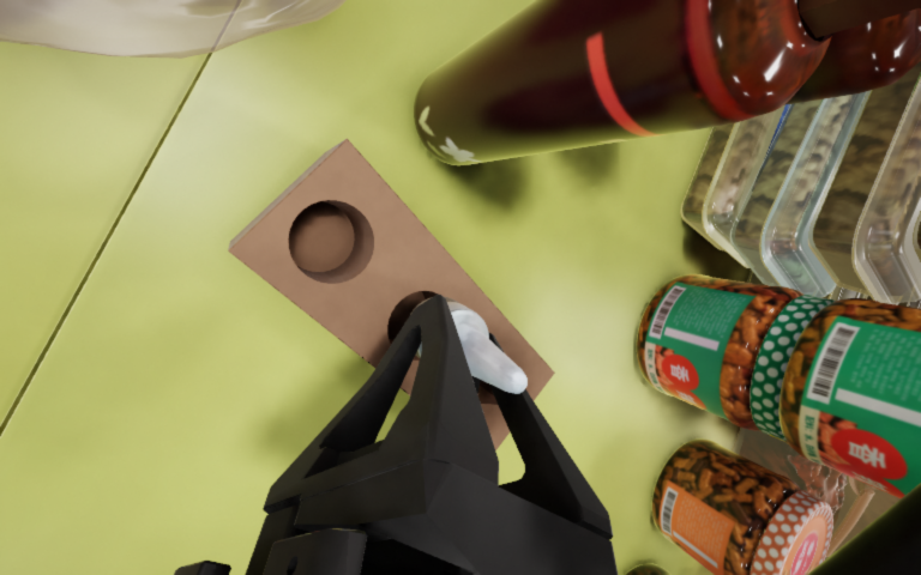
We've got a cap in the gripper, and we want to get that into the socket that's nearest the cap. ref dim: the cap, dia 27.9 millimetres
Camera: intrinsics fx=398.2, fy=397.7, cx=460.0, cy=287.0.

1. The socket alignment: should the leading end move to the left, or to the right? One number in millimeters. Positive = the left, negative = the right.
+1.5

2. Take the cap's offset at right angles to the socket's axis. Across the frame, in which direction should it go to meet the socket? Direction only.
left

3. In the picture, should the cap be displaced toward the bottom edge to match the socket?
Yes

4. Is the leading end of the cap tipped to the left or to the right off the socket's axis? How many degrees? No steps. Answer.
0.3° right

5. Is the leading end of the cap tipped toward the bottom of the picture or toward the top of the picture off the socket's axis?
up

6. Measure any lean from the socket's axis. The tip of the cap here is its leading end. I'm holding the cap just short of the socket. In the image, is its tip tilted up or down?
Up

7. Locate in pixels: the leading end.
[436, 328]

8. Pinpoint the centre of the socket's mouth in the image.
[422, 326]

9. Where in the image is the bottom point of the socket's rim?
[422, 359]

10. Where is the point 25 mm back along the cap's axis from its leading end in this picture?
[464, 347]

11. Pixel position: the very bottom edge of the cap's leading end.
[436, 359]

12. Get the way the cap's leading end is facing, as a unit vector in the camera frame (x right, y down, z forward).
[-0.47, -0.20, 0.86]

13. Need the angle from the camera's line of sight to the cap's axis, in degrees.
30.8

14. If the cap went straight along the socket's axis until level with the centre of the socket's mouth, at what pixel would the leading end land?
[425, 321]

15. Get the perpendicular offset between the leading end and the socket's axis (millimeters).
2.5
